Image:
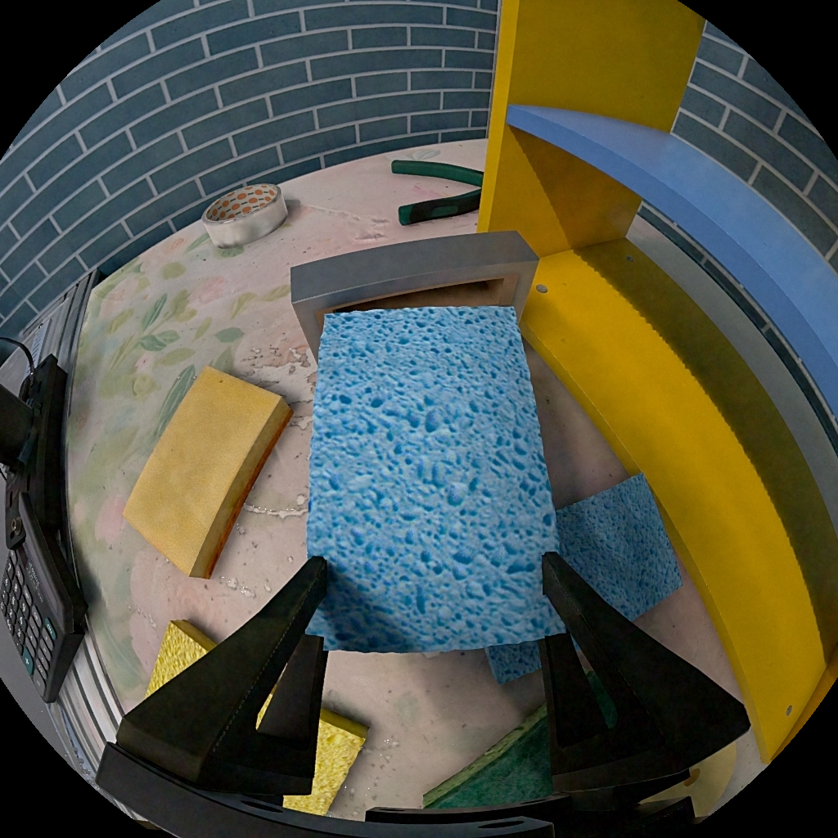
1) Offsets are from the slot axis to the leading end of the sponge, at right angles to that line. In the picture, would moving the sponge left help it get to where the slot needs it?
No

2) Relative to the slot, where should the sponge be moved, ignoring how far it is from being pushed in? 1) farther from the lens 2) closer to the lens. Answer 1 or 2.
1

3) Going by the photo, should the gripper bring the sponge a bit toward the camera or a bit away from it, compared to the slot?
A bit away from the camera, 4.6 mm.

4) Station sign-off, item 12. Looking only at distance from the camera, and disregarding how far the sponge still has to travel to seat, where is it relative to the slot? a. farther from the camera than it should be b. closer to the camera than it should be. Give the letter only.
b

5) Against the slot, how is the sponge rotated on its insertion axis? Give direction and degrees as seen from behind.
Anticlockwise 2°

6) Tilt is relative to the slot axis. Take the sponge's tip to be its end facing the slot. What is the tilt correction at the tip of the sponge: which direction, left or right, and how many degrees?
Left, 13°

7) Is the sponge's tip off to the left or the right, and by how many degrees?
The right, 13°
